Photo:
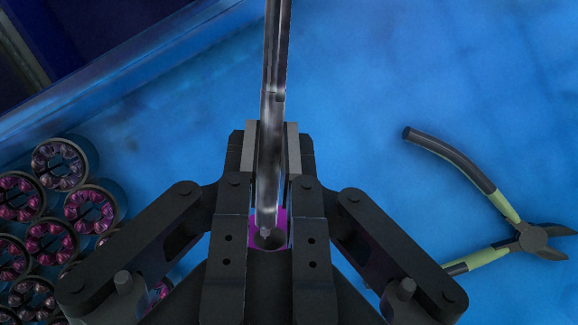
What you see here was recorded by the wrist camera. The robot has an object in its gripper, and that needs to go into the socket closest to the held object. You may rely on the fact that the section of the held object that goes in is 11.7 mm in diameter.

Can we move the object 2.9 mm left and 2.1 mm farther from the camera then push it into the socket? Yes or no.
No. That move goes the wrong way. Tilt the object's back end 4° left and 12° closer to the camera, pivoting on its leading end. Move the object 2.9 mm right and 2.1 mm farther from the camera. Then guide it straight in.

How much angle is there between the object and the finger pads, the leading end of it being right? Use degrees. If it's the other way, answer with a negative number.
0
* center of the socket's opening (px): (270, 238)
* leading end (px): (264, 239)
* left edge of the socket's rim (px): (254, 238)
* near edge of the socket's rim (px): (270, 250)
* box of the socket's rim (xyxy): [254, 227, 285, 250]
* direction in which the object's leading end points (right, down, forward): [-0.07, 0.90, 0.42]
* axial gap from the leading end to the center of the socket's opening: 1.8 mm
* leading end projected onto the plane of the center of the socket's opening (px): (264, 241)
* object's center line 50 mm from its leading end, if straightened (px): (262, 165)
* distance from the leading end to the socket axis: 3.6 mm
